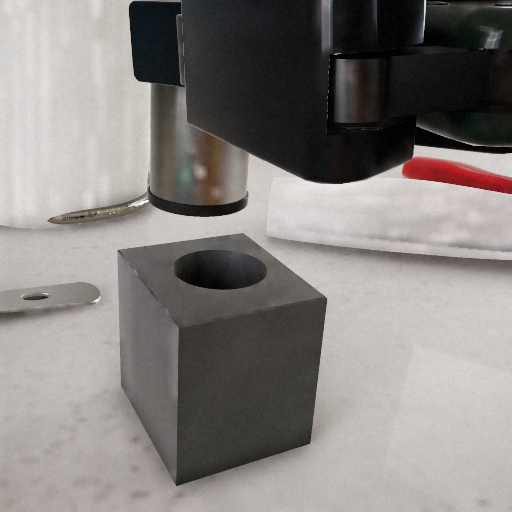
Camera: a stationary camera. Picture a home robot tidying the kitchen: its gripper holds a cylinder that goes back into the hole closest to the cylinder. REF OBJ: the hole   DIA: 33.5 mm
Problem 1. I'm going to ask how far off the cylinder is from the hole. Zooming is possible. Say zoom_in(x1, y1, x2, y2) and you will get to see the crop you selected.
zoom_in(80, 90, 370, 380)
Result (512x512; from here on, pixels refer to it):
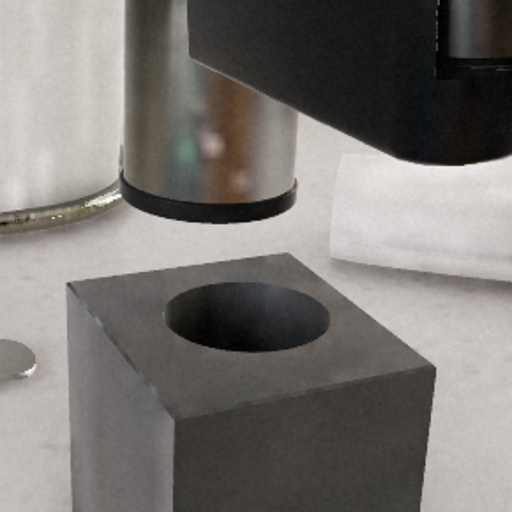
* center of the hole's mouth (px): (247, 314)
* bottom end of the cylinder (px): (208, 194)
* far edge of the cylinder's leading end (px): (211, 168)
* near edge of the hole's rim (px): (247, 352)
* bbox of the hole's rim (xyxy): [163, 282, 330, 352]
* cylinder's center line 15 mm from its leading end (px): (211, 115)
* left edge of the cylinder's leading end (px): (119, 190)
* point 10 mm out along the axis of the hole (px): (249, 268)
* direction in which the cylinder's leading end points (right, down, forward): [-0.07, 0.92, 0.39]
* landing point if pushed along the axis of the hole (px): (205, 326)
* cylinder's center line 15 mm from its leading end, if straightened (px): (210, 115)
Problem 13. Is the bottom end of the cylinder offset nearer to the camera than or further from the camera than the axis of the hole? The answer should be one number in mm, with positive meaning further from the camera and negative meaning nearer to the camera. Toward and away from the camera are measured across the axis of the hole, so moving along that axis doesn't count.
-6.2
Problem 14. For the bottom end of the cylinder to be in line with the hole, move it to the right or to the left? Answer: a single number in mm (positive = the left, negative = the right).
-8.2
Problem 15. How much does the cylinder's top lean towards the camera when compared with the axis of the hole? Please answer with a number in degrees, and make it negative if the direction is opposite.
0
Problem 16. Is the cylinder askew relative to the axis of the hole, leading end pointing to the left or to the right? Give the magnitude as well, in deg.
left, 1°
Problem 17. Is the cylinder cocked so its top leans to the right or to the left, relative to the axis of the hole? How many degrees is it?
right, 1°
